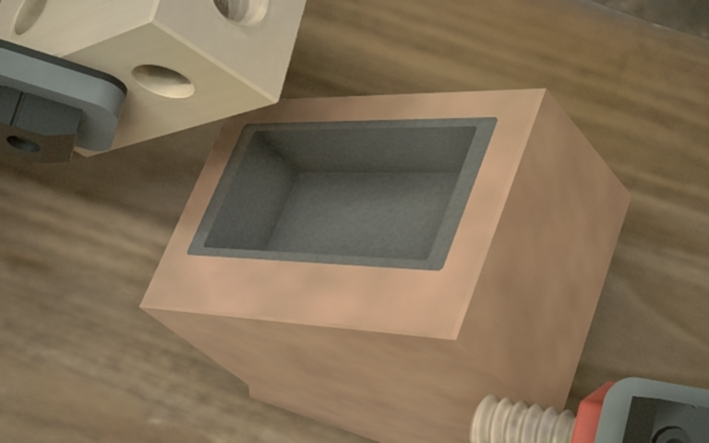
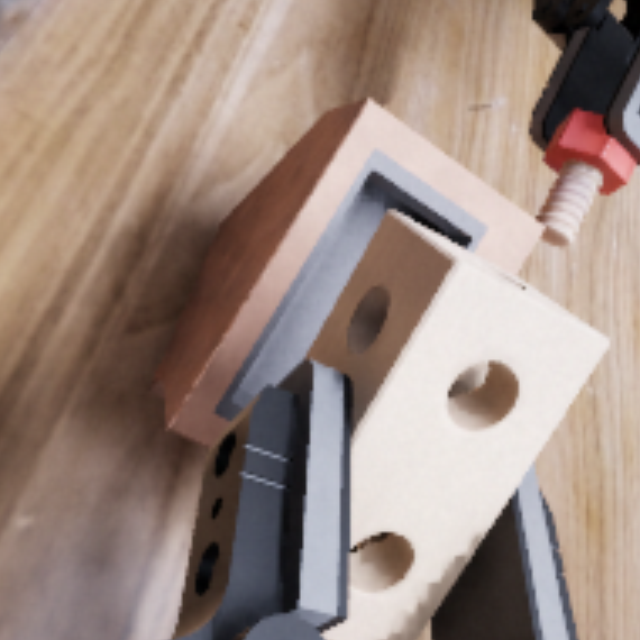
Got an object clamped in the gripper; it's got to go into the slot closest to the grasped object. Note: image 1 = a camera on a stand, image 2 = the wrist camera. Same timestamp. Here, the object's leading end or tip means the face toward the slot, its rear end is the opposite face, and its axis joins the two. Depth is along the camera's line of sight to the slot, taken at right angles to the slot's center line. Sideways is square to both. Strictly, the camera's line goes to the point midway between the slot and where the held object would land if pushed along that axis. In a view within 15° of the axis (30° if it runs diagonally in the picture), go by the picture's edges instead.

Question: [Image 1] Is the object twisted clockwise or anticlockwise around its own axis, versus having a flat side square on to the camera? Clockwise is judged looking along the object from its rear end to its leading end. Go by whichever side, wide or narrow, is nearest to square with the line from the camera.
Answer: Anticlockwise

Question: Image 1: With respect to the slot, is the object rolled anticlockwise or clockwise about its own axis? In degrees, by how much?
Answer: 5° anticlockwise

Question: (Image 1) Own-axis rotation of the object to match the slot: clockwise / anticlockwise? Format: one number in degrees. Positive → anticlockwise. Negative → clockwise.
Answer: -5

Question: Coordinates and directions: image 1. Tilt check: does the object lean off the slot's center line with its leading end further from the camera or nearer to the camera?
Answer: Nearer

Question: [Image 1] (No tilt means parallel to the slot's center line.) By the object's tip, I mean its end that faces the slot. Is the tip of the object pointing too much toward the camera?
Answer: Yes

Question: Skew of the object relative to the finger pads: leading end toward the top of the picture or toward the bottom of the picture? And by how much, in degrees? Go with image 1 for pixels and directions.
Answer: 0°

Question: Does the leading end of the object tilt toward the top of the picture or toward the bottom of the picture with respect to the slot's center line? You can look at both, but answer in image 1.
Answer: Up

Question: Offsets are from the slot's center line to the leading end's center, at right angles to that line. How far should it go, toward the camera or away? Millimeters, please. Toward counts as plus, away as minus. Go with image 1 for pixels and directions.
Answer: +10 mm

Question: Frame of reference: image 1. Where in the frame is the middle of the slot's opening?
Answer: (333, 189)

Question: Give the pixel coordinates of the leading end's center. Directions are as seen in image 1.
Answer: (196, 67)

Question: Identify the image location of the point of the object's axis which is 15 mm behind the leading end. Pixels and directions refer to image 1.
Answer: (136, 29)

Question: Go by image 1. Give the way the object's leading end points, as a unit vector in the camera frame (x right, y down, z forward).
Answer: [0.69, 0.42, 0.60]

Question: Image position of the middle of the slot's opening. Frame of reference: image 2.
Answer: (355, 317)

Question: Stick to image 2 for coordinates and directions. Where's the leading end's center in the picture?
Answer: (370, 389)

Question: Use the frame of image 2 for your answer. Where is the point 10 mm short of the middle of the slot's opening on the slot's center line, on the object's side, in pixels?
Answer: (367, 326)

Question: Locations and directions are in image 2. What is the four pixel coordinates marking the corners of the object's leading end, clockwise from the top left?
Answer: (387, 206), (518, 277), (356, 542), (221, 502)

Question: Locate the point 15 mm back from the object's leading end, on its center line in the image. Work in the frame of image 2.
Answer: (397, 431)

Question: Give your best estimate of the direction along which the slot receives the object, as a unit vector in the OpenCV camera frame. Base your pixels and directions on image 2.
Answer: [-0.29, -0.18, 0.94]

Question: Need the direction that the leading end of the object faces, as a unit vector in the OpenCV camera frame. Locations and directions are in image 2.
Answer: [-0.29, -0.35, 0.89]

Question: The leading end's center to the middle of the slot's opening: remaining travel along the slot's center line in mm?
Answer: 39 mm

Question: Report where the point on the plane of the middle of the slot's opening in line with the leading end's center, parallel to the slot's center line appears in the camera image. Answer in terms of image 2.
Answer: (322, 340)

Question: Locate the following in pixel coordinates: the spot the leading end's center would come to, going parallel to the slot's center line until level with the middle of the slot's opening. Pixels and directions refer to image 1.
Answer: (309, 173)

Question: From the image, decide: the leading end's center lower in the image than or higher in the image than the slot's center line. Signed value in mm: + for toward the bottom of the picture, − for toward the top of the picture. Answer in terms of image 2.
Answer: 5
